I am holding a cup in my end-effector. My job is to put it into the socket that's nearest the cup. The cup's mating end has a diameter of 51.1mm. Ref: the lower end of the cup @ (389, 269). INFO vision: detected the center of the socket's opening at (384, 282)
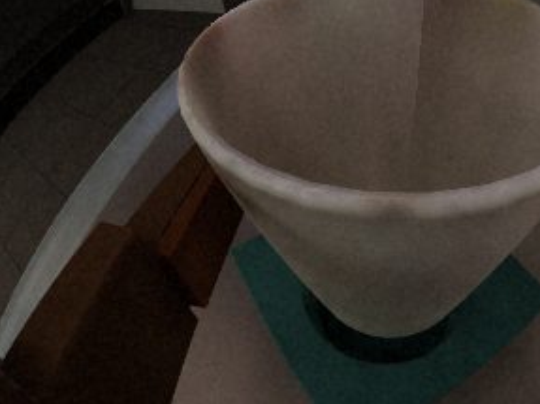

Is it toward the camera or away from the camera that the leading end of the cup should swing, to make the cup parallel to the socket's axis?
away
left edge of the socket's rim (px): (301, 277)
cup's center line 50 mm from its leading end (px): (393, 155)
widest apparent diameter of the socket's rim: 166 px
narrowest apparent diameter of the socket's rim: 152 px
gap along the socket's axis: 14.1 mm
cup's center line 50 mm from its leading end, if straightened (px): (393, 178)
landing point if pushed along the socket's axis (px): (389, 282)
